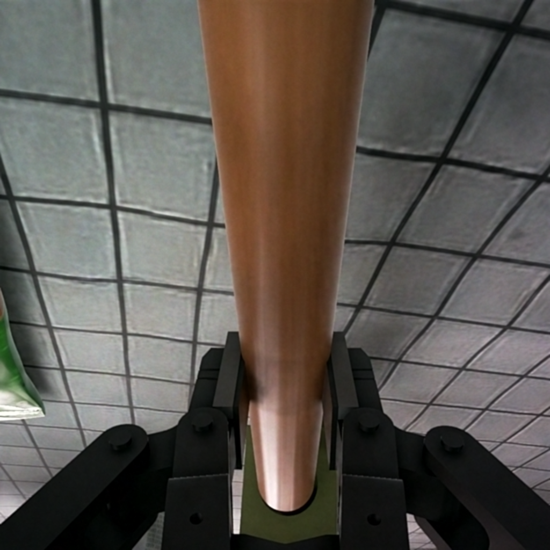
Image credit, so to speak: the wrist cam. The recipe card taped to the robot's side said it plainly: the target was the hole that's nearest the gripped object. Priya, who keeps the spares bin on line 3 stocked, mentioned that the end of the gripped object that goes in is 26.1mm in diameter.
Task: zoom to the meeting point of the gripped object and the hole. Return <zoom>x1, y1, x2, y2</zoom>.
<zoom>220, 390, 370, 540</zoom>
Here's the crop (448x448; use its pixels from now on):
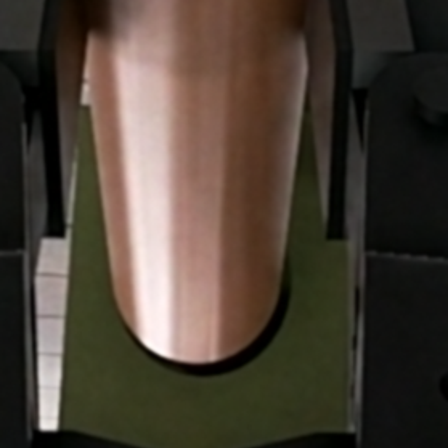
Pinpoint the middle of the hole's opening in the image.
(202, 279)
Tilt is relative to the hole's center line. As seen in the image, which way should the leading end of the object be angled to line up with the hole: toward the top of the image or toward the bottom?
top
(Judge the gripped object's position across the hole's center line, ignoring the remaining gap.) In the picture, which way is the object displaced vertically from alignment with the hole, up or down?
Down
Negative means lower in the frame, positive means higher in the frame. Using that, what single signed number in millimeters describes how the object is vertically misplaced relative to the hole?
-1.0 mm
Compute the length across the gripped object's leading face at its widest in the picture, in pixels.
170
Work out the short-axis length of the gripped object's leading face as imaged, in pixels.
165
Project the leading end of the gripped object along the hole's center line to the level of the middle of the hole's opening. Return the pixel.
(209, 285)
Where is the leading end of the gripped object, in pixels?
(196, 277)
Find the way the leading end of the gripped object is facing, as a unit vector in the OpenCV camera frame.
[0.01, 0.63, 0.78]
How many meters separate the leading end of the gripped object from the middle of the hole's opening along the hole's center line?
Hard to tell when looking along the axis: about 0.0010 to 0.0310 m. A look from the side would settle it.
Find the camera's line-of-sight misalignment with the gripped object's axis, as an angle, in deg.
18
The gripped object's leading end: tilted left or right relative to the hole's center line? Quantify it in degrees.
7° left
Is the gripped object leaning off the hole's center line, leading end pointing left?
yes
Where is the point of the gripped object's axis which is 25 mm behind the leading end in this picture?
(197, 220)
